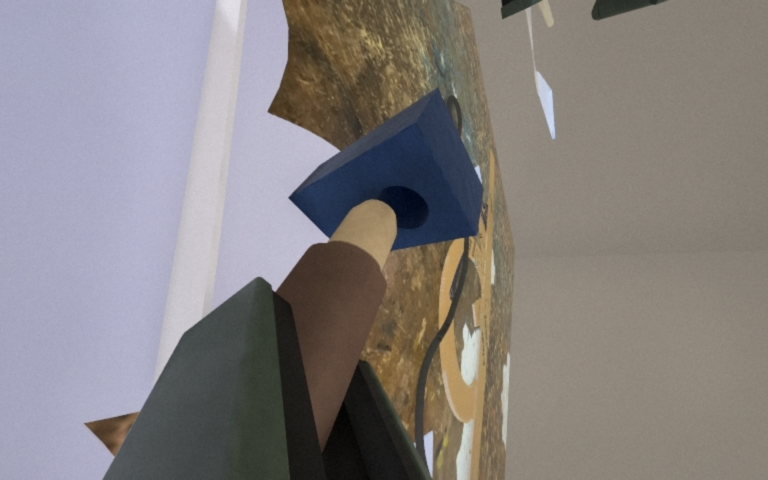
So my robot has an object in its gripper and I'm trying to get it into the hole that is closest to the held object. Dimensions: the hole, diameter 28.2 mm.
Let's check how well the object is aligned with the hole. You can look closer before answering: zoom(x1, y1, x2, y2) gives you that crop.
zoom(210, 90, 490, 370)
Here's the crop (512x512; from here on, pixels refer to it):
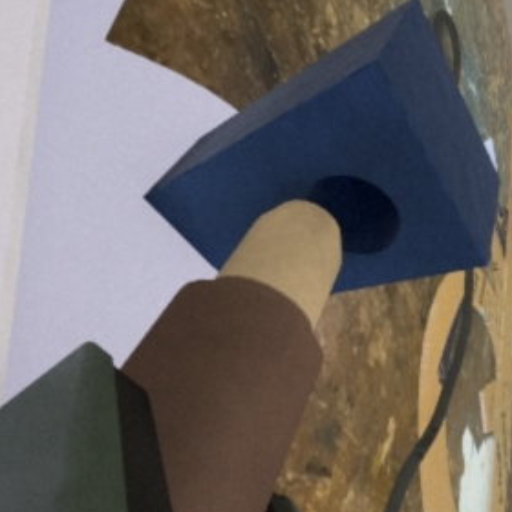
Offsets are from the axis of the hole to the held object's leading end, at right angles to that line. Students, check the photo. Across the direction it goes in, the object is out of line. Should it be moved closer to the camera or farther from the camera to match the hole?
Farther
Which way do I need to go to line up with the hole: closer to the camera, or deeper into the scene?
Deeper into the scene.
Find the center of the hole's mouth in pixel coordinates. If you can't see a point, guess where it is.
(350,218)
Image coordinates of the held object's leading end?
(309,225)
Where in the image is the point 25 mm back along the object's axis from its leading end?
(269,297)
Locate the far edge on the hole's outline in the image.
(333,247)
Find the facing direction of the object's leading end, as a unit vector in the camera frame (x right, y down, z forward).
[0.35, -0.73, 0.59]
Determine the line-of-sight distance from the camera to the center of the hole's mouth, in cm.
11.9 cm
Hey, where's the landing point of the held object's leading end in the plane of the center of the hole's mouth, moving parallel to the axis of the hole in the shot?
(322,200)
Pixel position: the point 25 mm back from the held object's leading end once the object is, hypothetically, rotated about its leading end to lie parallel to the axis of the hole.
(269,297)
